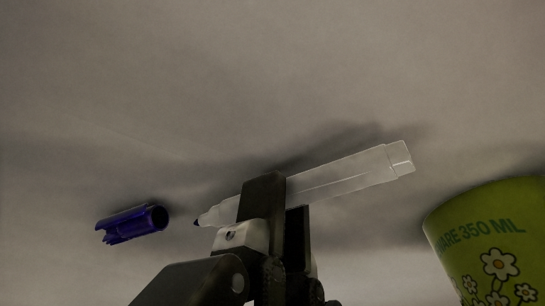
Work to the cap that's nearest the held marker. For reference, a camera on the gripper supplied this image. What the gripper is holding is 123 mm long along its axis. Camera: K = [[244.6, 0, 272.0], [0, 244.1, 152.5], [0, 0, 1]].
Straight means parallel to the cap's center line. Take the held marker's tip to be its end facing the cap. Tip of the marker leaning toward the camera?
No

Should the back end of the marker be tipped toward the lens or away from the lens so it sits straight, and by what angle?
Away from the lens, 13.9°

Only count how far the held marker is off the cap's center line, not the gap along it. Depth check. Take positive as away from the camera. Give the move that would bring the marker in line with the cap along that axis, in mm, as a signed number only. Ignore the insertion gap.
-12.4

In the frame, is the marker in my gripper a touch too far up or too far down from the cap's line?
down
